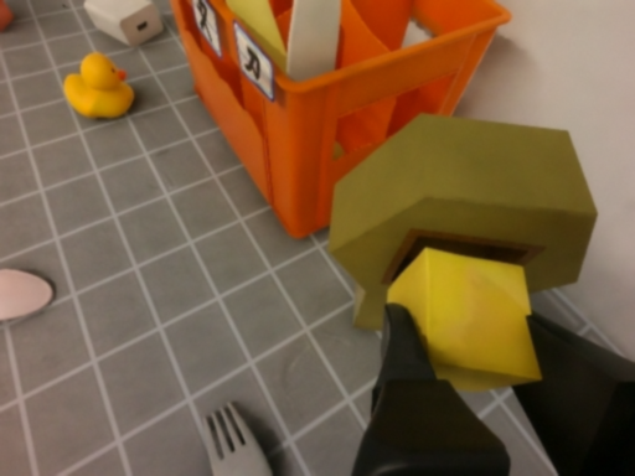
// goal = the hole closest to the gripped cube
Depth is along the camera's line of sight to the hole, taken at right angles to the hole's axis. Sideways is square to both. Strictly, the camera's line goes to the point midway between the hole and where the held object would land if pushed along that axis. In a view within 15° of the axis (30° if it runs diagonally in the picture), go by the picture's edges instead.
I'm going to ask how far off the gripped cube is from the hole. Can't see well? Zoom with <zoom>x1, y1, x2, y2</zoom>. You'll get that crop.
<zoom>290, 176, 590, 476</zoom>
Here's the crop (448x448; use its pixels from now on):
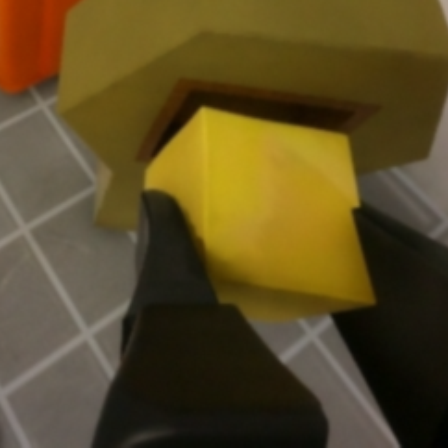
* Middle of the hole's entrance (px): (242, 137)
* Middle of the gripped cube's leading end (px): (236, 151)
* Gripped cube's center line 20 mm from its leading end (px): (244, 233)
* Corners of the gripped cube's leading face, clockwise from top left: (201, 104), (352, 133), (262, 186), (143, 165)
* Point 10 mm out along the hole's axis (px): (245, 173)
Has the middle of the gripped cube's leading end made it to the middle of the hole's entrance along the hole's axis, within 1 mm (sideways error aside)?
No
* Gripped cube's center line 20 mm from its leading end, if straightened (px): (244, 233)
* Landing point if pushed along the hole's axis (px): (234, 123)
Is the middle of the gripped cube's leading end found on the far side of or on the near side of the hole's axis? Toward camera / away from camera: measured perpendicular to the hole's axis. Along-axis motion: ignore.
Near side
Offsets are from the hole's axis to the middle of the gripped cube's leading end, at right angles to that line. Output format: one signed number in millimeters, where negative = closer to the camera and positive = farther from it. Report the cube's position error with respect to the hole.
-8
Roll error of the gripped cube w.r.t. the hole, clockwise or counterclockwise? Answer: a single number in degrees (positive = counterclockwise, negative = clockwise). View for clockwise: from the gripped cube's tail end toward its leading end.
-7
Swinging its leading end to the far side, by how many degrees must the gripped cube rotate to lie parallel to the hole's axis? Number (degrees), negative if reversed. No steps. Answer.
-1
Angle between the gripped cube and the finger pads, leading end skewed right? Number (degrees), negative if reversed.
6
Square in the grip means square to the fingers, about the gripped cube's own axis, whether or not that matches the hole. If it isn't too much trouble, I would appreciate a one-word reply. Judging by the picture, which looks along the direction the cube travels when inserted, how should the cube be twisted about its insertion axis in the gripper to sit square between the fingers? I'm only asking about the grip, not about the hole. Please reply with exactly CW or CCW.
CCW
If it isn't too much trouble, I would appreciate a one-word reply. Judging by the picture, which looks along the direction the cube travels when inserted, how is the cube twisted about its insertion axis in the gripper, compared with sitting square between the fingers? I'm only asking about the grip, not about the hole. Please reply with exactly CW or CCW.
CW
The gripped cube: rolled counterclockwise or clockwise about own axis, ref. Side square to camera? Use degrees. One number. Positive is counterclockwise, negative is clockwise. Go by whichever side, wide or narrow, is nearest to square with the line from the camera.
-30
